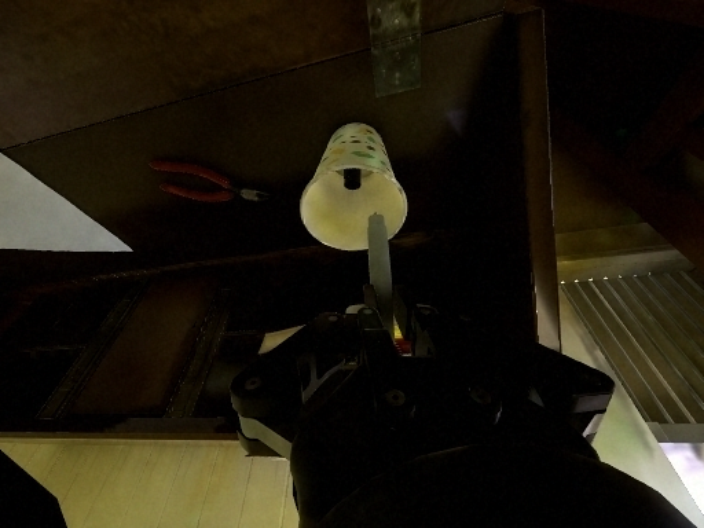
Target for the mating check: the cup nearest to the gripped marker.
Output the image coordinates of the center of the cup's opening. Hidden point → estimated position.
(353, 215)
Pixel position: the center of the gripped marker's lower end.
(375, 212)
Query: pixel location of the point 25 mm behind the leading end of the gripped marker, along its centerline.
(377, 238)
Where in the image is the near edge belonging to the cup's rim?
(350, 168)
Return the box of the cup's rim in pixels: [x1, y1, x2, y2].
[303, 168, 404, 248]
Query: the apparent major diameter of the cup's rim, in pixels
101 px
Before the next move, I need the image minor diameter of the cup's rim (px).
79 px
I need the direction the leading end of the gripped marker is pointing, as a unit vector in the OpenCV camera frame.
[-0.02, -0.91, 0.41]
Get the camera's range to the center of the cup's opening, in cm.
20.6 cm
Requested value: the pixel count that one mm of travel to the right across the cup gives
1.2
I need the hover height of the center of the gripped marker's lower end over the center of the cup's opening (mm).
0.1 mm
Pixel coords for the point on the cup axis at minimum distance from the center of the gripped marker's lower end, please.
(353, 215)
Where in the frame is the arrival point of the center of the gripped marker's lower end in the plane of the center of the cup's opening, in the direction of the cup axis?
(375, 212)
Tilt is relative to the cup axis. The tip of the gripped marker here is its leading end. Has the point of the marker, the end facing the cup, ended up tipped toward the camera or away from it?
Toward the camera
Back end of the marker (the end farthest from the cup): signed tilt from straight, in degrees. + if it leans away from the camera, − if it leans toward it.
14°
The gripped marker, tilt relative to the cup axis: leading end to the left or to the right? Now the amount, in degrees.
Left, 1°
